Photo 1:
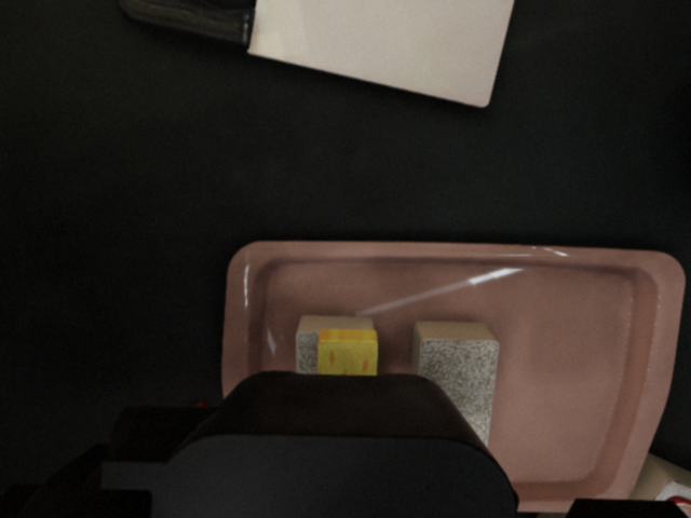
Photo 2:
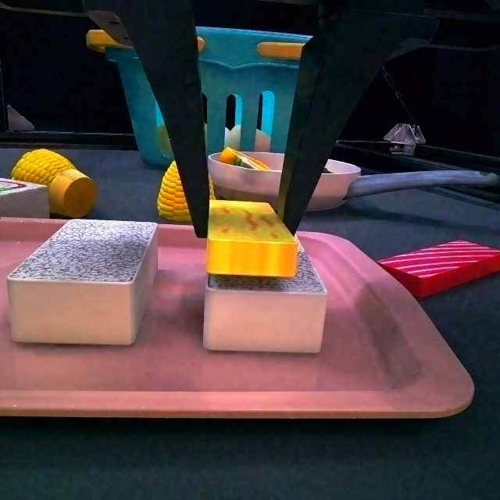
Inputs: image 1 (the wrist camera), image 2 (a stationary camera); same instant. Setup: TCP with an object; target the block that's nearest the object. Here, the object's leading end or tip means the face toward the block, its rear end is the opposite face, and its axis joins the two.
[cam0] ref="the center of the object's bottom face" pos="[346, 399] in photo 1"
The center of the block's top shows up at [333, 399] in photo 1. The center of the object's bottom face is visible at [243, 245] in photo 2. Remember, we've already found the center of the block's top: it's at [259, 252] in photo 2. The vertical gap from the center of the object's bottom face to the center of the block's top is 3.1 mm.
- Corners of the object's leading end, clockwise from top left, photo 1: [318, 327], [376, 328], [371, 462], [320, 461]
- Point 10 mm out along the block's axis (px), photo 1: [332, 412]
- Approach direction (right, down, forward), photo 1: [0.01, -0.25, 0.97]
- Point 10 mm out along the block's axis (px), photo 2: [261, 226]
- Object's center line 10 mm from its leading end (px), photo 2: [245, 218]
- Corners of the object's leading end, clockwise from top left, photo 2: [207, 223], [267, 226], [297, 279], [205, 275]
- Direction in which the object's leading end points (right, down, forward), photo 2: [-0.07, 0.97, 0.24]
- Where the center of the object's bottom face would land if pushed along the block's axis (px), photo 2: [242, 254]
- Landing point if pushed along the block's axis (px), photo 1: [346, 395]
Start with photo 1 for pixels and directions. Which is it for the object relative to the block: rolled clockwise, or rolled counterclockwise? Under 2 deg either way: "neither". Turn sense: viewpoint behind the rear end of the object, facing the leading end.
neither
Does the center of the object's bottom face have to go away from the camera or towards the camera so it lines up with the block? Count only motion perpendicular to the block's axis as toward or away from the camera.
Away
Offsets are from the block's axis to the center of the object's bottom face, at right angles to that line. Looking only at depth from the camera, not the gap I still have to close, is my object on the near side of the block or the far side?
It's on the near side.
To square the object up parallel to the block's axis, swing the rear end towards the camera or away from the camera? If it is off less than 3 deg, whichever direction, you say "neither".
Towards
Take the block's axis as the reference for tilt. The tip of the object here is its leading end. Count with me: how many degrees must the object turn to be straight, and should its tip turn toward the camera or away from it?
4 degrees, away from the camera.
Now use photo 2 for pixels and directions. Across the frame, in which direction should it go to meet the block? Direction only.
right
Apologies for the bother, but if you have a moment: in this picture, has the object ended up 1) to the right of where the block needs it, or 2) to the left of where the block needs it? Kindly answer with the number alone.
2
